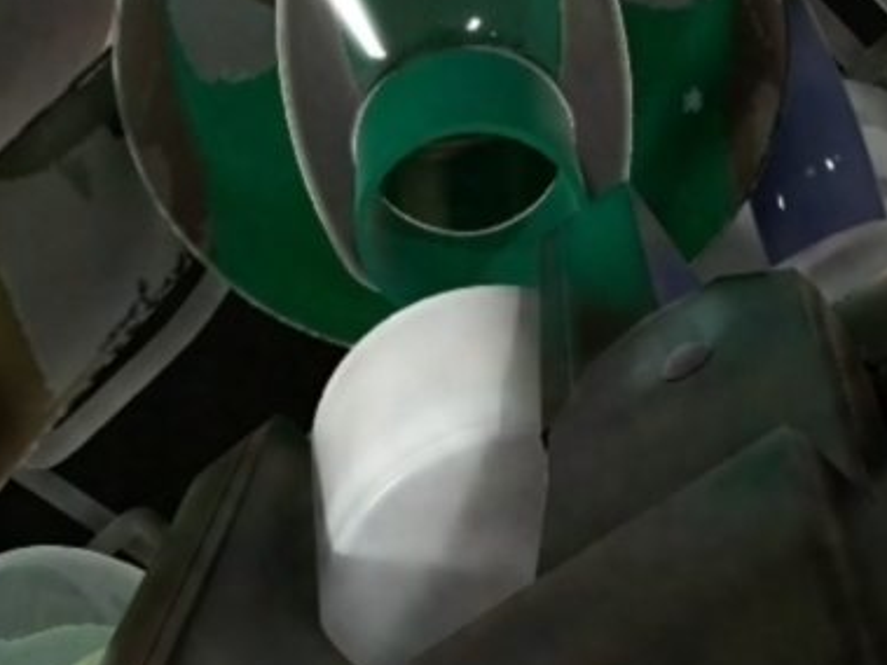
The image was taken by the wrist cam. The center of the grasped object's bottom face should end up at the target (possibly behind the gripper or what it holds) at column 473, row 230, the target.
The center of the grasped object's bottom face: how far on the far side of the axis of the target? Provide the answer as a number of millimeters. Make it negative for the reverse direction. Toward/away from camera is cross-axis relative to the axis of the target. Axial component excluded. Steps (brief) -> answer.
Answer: Leading end at [488, 443], target at [473, 230]
Gap along the axis ≈ 34.8 mm
Pushed straight on, it lands at [466, 198]
Its miss has a component of 32.2 px closer to the camera
Scale that way ≈ 10.35 px/mm
Offset = 32.2 / 10.35 = 3.1 mm
Final answer: -3.1
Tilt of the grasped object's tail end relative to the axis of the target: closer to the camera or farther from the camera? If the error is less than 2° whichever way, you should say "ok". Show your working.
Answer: Leading end at [488, 443]
10 mm back along its center line: [507, 526]
If it were straight, that would be at [497, 540]
The difference has a component of 12.9 px closer to the camera
At about 12.82 px/mm, that's 12.9 / 12.82 = 1.0 mm
Its tail end leans asin(1.0 / 10) = 6° that way, so its leading end points farther from the camera
Final answer: closer
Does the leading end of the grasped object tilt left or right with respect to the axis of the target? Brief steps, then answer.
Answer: Leading end at [488, 443]
10 mm back along its center line: [507, 526]
If it were straight, that would be at [497, 540]
The difference has a component of 11.6 px right
At about 16.39 px/mm, that's 11.6 / 16.39 = 0.7 mm
Its tail end leans asin(0.7 / 10) = 4° that way, so its leading end points left
Final answer: left
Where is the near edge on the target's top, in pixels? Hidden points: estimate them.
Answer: [463, 122]
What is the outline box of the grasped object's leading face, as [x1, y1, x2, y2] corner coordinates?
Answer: [311, 284, 660, 591]
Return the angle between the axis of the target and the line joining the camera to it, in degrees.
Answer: 29°
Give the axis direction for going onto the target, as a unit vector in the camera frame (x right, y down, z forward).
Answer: [-0.09, -0.49, 0.87]
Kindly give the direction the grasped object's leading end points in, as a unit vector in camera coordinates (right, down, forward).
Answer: [-0.15, -0.40, 0.91]
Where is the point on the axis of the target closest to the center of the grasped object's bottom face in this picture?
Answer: [497, 480]
